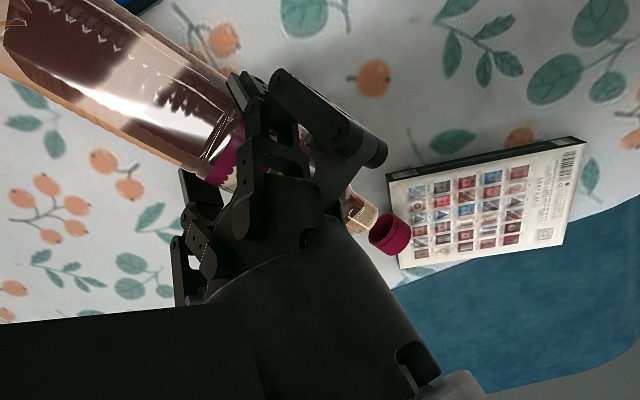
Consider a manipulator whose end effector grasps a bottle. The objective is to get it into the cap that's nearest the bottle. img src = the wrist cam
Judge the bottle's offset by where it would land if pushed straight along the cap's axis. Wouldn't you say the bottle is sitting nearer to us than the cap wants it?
No
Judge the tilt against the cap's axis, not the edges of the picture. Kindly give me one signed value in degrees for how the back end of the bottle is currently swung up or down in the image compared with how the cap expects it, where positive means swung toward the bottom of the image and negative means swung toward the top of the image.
+4°
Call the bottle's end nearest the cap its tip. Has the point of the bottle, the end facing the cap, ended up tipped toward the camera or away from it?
Away from it
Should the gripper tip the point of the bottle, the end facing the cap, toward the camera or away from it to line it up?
Toward the camera
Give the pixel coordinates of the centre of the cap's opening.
[381, 228]
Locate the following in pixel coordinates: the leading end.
[367, 219]
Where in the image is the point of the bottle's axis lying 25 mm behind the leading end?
[344, 205]
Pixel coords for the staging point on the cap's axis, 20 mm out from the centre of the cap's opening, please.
[362, 215]
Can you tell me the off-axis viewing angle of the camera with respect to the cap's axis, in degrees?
61°
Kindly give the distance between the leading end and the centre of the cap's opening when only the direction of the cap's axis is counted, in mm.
10.7 mm
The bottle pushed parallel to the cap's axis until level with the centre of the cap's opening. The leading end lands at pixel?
[376, 225]
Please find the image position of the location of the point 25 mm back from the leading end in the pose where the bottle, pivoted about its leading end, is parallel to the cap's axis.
[343, 203]
